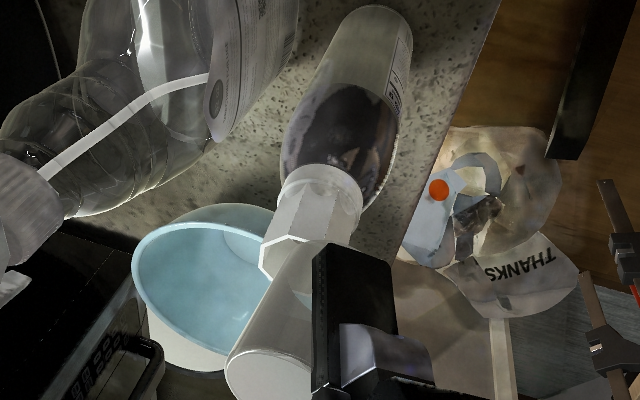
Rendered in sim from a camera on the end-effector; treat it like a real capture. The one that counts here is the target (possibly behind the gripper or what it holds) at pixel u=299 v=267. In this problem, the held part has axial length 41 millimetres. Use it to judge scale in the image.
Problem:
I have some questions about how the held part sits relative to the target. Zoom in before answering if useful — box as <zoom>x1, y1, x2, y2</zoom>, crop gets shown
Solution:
<zoom>180, 130, 450, 400</zoom>
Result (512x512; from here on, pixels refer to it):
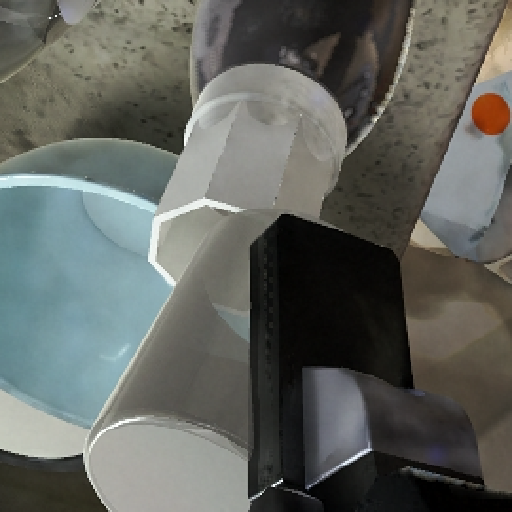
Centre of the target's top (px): [226, 261]
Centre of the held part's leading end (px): [294, 294]
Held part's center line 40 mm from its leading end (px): [196, 501]
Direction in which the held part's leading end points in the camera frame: [0.34, -0.53, 0.78]
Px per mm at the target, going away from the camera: 3.7
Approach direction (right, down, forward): [0.21, -0.62, 0.75]
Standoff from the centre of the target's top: 7.3 mm
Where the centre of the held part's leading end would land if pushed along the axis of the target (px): [302, 262]
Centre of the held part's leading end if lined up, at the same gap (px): [216, 292]
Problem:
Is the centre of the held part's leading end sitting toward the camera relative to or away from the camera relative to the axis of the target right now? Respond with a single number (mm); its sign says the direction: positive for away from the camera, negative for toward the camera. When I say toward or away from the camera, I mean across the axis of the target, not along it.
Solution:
-5.3
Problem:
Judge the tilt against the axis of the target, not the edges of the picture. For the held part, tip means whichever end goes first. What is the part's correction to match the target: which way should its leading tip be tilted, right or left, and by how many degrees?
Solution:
Left, 8.9 degrees
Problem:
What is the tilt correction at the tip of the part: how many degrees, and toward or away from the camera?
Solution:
3.3° toward the camera
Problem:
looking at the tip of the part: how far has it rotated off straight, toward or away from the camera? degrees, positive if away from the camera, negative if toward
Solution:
+3.3°
